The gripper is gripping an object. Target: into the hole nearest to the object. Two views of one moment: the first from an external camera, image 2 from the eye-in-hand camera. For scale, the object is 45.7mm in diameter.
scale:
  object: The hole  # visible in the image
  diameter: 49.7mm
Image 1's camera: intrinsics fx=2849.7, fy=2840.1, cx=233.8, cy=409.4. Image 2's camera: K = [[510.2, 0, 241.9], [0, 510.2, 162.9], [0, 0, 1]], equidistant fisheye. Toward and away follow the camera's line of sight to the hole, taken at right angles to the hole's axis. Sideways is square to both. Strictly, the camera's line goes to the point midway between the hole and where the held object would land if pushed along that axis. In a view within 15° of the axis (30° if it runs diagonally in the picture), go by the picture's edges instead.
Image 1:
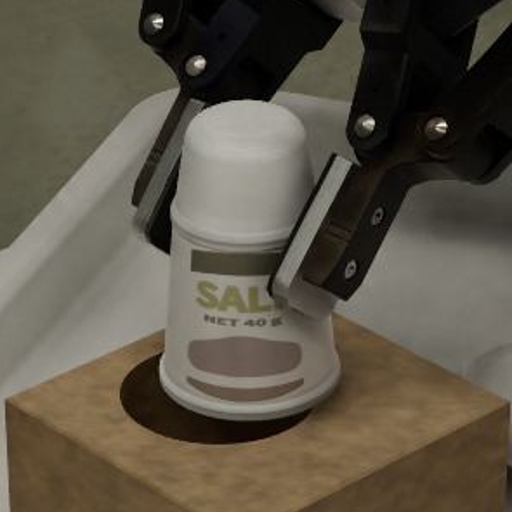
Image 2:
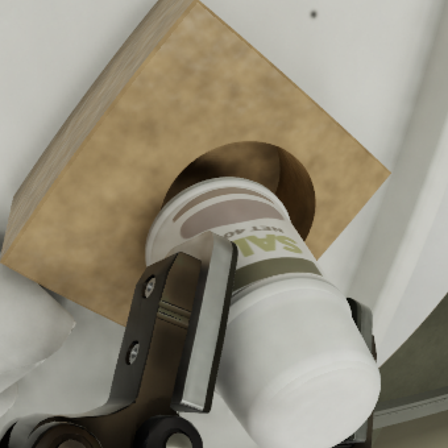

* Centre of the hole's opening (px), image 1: [218, 392]
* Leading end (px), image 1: [249, 373]
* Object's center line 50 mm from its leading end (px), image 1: [246, 199]
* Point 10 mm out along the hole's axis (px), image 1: [218, 358]
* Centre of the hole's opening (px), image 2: [240, 219]
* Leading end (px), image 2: [219, 246]
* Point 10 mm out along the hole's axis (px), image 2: [251, 235]
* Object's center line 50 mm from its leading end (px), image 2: [283, 352]
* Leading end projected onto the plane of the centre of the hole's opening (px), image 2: [218, 244]
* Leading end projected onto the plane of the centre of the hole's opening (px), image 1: [249, 378]
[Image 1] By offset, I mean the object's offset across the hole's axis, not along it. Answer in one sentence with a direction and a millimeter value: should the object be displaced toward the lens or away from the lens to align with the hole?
It should be displaced 6.7 mm toward the lens.
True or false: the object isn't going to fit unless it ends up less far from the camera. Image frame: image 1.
True
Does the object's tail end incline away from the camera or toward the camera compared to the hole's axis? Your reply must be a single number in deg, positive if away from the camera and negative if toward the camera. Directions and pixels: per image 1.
-1
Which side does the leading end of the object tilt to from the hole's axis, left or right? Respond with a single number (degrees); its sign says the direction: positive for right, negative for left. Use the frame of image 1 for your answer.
1
